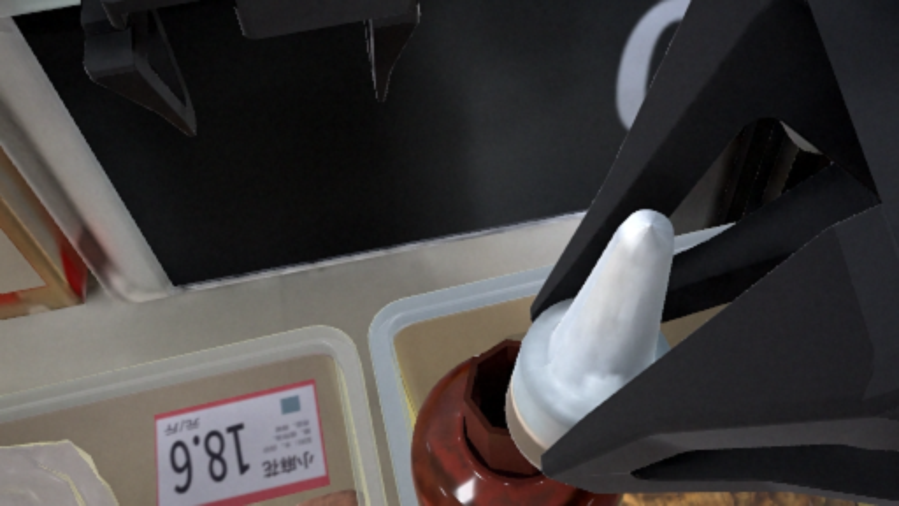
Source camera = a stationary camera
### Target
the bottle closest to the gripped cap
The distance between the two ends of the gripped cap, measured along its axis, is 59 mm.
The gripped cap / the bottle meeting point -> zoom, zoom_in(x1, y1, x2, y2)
zoom_in(390, 56, 840, 506)
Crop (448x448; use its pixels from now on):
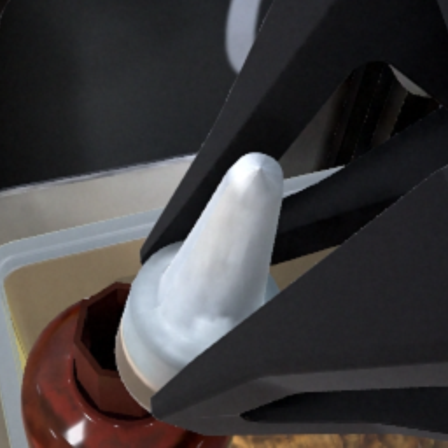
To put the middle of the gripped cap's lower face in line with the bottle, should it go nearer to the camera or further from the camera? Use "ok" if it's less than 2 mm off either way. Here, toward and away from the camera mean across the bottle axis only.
Further
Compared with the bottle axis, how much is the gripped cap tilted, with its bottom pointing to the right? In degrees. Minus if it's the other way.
-6
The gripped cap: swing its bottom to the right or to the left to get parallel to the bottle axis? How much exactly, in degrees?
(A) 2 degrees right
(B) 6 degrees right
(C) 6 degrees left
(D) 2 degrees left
B
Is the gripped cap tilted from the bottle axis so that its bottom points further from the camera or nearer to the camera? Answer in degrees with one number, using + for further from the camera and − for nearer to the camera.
-2
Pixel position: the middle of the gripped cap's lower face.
(188, 356)
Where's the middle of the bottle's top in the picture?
(128, 330)
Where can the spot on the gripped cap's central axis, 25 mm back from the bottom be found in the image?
(213, 291)
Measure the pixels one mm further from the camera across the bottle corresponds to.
4.5
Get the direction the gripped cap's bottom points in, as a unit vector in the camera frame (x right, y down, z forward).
[-0.05, 0.58, 0.81]
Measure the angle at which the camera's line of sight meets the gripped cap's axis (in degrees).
28
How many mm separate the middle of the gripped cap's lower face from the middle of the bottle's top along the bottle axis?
5 mm
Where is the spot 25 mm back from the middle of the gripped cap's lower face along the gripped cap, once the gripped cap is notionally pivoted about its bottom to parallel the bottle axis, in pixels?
(196, 293)
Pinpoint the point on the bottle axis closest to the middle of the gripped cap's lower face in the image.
(128, 318)
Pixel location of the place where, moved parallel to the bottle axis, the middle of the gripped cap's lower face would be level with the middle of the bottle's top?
(186, 367)
